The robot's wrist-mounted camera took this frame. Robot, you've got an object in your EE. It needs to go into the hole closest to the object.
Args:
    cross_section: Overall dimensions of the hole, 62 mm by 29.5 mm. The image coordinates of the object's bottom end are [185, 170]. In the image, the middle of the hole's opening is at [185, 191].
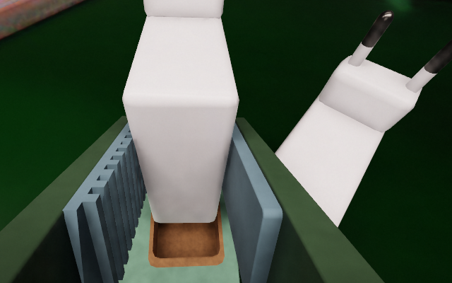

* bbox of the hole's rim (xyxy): [152, 139, 220, 258]
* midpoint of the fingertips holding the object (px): [183, 151]
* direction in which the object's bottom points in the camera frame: [-0.03, 0.63, 0.78]
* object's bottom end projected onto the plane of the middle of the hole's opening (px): [185, 174]
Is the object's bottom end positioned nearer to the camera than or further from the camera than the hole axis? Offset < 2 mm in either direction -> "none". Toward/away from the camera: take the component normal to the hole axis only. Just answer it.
further
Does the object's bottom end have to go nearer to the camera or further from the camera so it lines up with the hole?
nearer
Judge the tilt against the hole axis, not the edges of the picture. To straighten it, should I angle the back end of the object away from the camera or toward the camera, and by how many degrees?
Toward the camera, 9 degrees
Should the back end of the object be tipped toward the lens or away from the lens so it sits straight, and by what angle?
Toward the lens, 9°
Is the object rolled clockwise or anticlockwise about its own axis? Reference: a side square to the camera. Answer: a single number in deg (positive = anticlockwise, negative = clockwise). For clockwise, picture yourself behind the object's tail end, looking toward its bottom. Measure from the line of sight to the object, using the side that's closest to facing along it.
-1
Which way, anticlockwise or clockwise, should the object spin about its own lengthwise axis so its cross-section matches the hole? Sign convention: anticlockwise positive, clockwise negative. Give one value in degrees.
1
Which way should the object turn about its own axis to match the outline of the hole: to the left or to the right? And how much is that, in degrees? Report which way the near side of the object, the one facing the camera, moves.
1° right
